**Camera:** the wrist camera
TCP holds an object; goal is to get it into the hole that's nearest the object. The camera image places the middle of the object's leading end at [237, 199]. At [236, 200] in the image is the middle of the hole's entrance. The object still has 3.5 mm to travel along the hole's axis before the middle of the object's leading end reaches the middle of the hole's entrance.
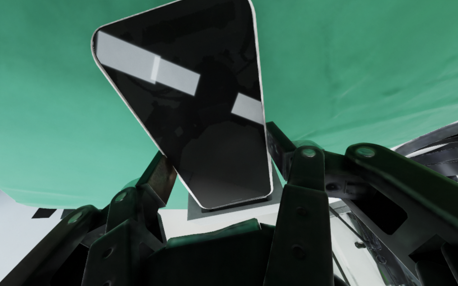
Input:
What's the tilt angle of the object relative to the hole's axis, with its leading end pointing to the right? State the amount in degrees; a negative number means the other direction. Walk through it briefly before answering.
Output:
Leading end at [237, 199]
50 mm back along its center line: [225, 167]
If it were straight, that would be at [231, 182]
The difference has a component of 6.1 px to the left
At about 1.25 px/mm, that's 6.1 / 1.25 = 4.9 mm
Its rear end leans asin(4.9 / 50) = 6° that way, so its leading end points to the right
Answer: 6
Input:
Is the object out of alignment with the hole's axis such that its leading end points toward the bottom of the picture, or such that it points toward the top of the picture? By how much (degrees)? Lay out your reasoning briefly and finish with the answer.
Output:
Leading end at [237, 199]
50 mm back along its center line: [225, 167]
If it were straight, that would be at [231, 182]
The difference has a component of 16.4 px toward the top of the picture
At about 1.19 px/mm, that's 16.4 / 1.19 = 13.8 mm
Its rear end leans asin(13.8 / 50) = 16° that way, so its leading end points toward the bottom of the picture
Answer: 16° down
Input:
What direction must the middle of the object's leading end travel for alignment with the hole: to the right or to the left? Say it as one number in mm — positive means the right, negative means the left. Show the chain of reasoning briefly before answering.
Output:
Leading end at [237, 199], hole at [236, 200]
Gap along the axis ≈ 3.5 mm
Pushed straight in, it lands at [237, 200]
Its miss has a component of 1.7 px to the right
Scale that way ≈ 0.93 px/mm
Offset = 1.7 / 0.93 = 1.8 mm
Answer: -1.8
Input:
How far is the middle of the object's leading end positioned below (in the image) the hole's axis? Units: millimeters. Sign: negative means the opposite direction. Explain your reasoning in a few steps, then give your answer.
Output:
Leading end at [237, 199], hole at [236, 200]
Gap along the axis ≈ 3.5 mm
Pushed straight in, it lands at [237, 200]
Its miss has a component of 0.6 px toward the top of the picture
Scale that way ≈ 0.99 px/mm
Offset = 0.6 / 0.99 = 0.6 mm
Answer: -0.6
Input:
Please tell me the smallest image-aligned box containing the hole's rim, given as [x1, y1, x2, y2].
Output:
[201, 188, 272, 213]
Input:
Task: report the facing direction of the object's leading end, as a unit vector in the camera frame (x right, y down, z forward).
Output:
[0.24, 0.78, 0.58]
